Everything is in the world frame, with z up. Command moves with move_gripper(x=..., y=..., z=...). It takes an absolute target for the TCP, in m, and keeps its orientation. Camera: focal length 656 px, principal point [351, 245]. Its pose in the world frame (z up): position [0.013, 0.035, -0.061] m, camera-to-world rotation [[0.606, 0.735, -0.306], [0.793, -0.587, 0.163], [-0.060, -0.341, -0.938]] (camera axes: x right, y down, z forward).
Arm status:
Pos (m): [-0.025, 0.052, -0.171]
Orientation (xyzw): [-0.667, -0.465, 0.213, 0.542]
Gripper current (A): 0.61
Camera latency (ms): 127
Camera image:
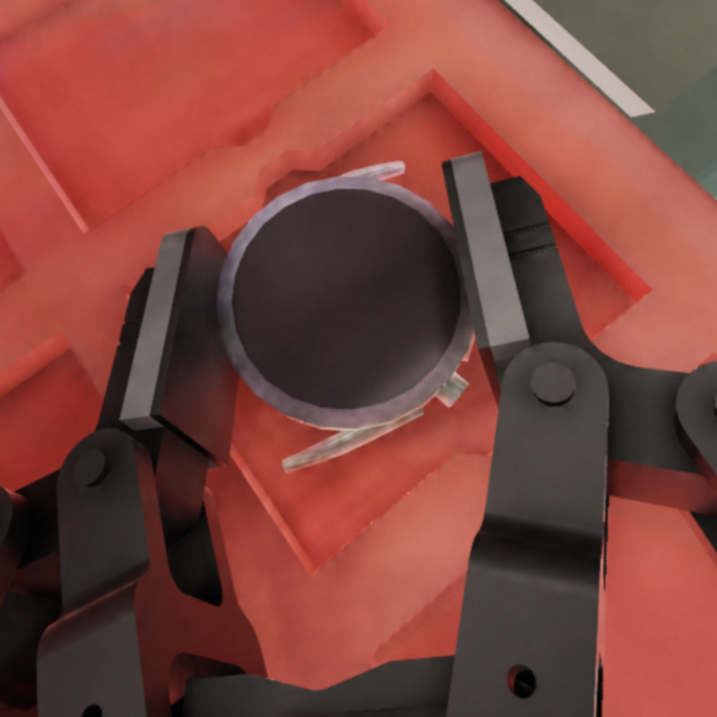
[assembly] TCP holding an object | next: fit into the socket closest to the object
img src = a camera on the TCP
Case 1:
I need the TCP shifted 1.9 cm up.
move_gripper(x=-0.025, y=0.052, z=-0.152)
